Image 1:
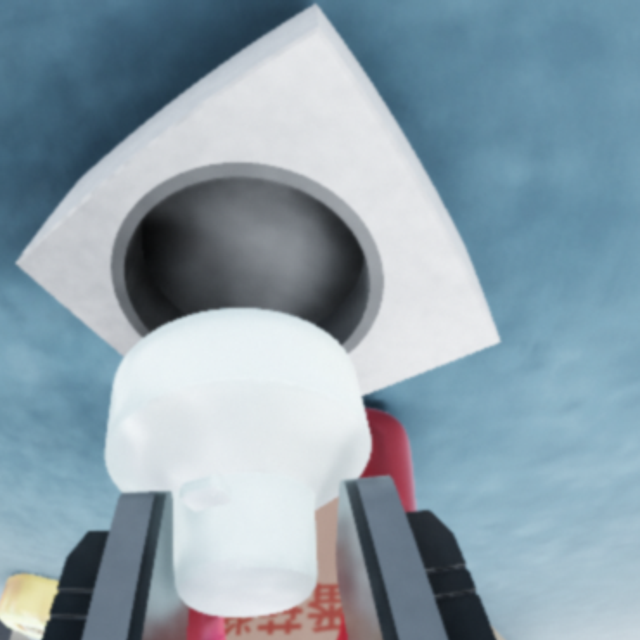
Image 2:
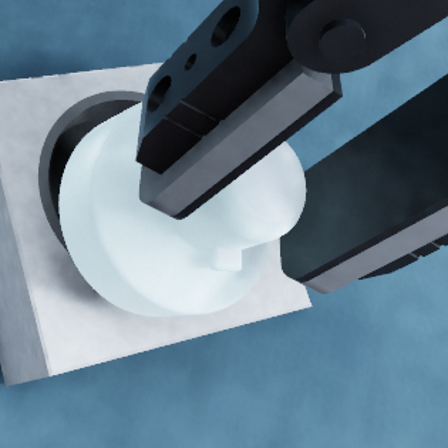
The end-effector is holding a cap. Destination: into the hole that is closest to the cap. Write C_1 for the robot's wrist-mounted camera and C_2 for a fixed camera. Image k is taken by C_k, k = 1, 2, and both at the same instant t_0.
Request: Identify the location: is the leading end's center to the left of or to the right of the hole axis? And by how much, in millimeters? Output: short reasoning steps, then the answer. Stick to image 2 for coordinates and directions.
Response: Leading end at [149, 212], hole at [138, 185]
Gap along the axis ≈ 14.8 mm
Pushed straight in, it lands at [121, 230]
Its miss has a component of 19.3 px to the left
Scale that way ≈ 4.05 px/mm
Offset = 19.3 / 4.05 = 4.8 mm
Answer: Left, 4.8 mm
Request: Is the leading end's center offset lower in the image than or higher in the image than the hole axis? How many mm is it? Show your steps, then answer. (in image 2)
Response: Leading end at [149, 212], hole at [138, 185]
Gap along the axis ≈ 14.8 mm
Pushed straight in, it lands at [121, 230]
Its miss has a component of 46.5 px toward the bottom of the picture
Scale that way ≈ 4.21 px/mm
Offset = 46.5 / 4.21 = 11.0 mm
Answer: Lower, 11.0 mm
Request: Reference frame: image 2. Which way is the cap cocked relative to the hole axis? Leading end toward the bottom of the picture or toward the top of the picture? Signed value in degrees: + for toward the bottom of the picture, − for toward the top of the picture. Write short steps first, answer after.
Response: Leading end at [149, 212]
30 mm back along its center line: [243, 185]
If it were straight, that would be at [223, 165]
The difference has a component of 17.3 px toward the bottom of the picture
At about 5.58 px/mm, that's 17.3 / 5.58 = 3.1 mm
Its rear end leans asin(3.1 / 30) = 6° that way, so its leading end points toward the top of the picture
Answer: -6
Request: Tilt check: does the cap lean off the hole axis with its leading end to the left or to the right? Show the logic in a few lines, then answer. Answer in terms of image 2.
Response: Leading end at [149, 212]
30 mm back along its center line: [243, 185]
If it were straight, that would be at [223, 165]
The difference has a component of 19.9 px to the right
At about 5.23 px/mm, that's 19.9 / 5.23 = 3.8 mm
Its rear end leans asin(3.8 / 30) = 7° that way, so its leading end points to the left
Answer: Left
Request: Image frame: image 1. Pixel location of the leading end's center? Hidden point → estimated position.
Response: [235, 397]
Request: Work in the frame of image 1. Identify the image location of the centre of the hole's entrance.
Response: [244, 289]
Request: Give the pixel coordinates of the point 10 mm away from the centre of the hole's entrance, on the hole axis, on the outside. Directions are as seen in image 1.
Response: [238, 326]
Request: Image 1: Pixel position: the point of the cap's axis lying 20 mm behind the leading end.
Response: [241, 501]
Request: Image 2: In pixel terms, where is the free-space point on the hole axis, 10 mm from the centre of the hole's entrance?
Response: [156, 172]
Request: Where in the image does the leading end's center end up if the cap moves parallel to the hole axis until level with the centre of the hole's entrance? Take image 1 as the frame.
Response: [244, 340]
